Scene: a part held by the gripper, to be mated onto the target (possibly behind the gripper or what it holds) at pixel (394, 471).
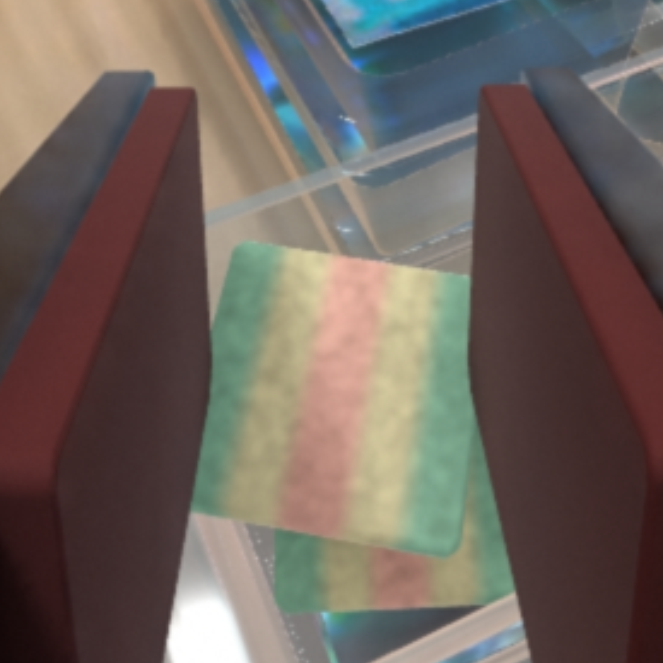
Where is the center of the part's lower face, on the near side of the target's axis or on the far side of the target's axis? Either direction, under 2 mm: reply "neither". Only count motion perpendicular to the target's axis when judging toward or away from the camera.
neither

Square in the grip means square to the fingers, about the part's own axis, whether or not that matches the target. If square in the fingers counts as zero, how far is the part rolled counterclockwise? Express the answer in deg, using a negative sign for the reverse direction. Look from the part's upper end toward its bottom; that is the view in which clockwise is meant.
-11.0

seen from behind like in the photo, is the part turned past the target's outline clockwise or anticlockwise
clockwise

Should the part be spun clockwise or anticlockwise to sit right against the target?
anticlockwise

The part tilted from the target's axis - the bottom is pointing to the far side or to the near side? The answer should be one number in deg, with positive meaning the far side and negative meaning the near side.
+4.3

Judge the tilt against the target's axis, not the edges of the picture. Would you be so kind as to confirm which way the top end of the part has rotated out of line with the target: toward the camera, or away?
Toward

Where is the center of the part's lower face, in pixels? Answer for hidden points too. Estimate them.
(337, 395)

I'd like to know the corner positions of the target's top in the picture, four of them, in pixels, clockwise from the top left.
(274, 365), (501, 352), (533, 595), (271, 607)

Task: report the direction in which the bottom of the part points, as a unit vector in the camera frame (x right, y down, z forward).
[-0.01, 0.58, 0.82]

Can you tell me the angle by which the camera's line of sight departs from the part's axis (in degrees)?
22.9°

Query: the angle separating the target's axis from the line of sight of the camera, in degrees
23.0°

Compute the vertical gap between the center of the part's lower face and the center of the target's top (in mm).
14 mm

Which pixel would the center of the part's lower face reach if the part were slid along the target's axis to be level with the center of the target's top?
(349, 471)
